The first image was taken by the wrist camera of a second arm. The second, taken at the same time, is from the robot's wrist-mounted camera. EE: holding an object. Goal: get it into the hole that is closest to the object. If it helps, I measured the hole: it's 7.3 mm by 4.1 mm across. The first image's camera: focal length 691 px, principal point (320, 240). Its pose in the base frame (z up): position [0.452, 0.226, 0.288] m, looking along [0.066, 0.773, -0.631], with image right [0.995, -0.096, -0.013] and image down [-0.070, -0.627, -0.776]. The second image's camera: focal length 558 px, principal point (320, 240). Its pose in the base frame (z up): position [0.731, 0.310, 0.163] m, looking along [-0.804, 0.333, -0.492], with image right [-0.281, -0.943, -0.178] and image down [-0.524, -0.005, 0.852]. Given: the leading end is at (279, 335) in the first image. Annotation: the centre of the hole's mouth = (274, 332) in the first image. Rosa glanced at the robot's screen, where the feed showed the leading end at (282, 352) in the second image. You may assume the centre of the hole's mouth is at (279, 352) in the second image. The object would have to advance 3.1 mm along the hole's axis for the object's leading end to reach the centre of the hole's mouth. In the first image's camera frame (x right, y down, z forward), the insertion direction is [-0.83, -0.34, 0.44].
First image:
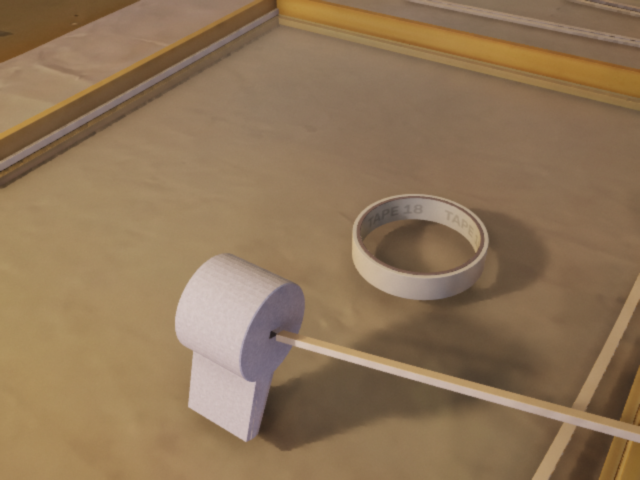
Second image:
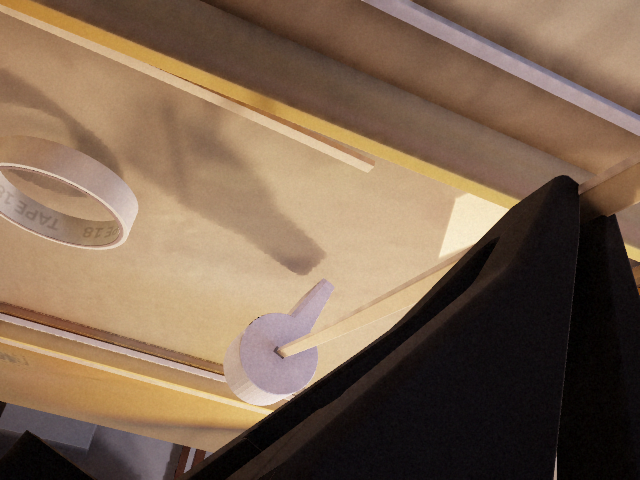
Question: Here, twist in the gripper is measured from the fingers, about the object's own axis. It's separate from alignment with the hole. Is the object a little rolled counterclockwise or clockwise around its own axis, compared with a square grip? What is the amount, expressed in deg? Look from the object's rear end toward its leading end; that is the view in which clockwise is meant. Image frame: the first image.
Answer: Counterclockwise, 0.4°

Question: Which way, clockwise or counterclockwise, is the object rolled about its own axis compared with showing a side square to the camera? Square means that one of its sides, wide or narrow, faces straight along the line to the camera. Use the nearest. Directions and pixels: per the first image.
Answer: Counterclockwise

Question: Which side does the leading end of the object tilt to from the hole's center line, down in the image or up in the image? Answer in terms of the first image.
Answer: Down

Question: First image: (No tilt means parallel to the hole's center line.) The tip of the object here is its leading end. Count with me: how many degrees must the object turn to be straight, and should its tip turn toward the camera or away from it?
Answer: 4.7 degrees, toward the camera.

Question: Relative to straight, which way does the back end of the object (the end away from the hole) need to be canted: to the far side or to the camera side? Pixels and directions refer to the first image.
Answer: Far side

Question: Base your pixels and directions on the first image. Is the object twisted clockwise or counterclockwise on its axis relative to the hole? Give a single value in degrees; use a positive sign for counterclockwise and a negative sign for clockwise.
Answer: +1.6

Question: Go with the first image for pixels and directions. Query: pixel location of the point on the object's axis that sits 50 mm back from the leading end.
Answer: (383, 363)

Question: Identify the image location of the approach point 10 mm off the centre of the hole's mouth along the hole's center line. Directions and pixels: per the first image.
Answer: (293, 342)

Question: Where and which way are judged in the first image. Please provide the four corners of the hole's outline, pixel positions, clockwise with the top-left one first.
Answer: (270, 331), (280, 326), (278, 334), (268, 339)

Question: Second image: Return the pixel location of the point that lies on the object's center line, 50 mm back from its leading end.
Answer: (302, 342)

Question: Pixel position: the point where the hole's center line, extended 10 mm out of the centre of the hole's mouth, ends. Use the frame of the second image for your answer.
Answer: (285, 348)

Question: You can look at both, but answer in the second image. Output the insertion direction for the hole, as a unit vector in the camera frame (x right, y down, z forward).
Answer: [-0.38, 0.40, 0.83]

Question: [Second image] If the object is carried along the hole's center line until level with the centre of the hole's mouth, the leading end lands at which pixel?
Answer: (280, 353)

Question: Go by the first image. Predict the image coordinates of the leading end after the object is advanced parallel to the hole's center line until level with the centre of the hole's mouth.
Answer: (274, 332)

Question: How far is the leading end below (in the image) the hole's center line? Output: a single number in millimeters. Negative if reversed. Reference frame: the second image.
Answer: +1
